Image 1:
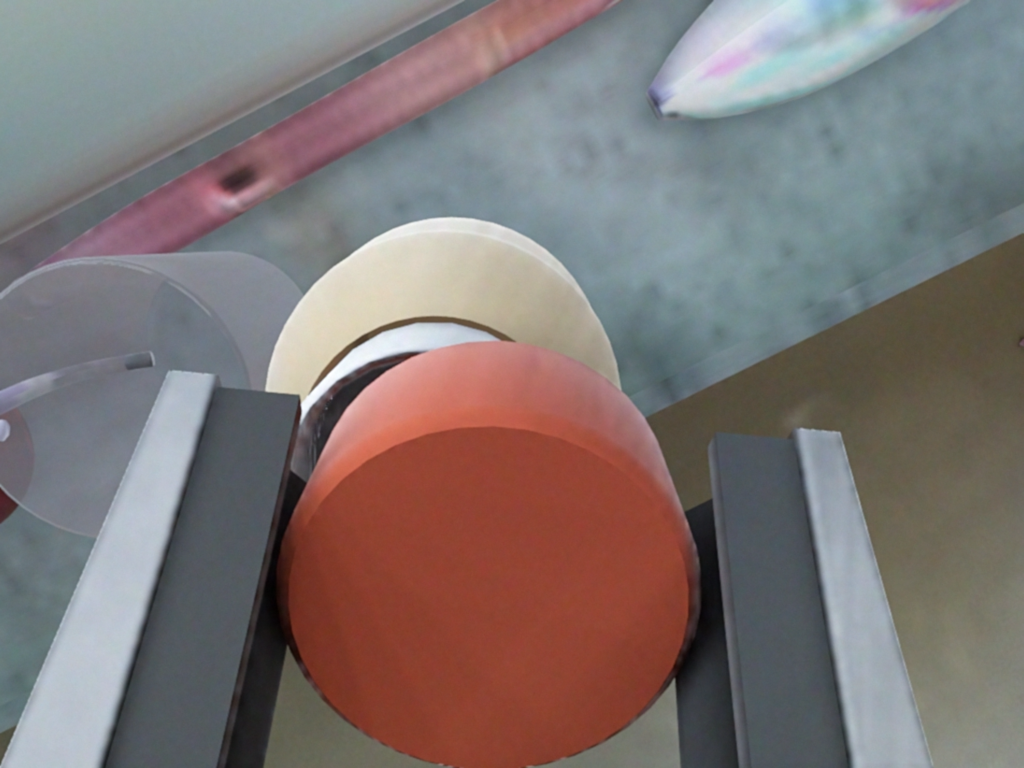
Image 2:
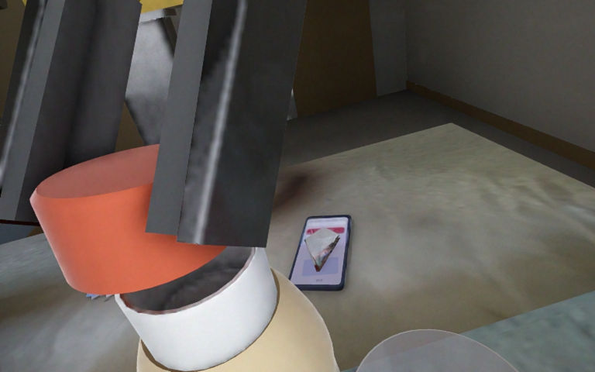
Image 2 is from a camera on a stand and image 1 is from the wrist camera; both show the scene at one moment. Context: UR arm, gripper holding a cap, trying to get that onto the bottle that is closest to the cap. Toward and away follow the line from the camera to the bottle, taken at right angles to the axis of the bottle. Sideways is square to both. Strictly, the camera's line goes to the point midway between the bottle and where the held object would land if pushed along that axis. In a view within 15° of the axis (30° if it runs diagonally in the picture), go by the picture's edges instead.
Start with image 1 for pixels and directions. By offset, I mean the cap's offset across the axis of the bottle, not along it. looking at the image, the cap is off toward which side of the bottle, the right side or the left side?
the right side
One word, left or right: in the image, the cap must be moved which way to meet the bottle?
left
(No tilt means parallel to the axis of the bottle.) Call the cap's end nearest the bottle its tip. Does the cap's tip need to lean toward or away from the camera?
It needs to lean away from the camera.
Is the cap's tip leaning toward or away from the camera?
It's leaning toward the camera.
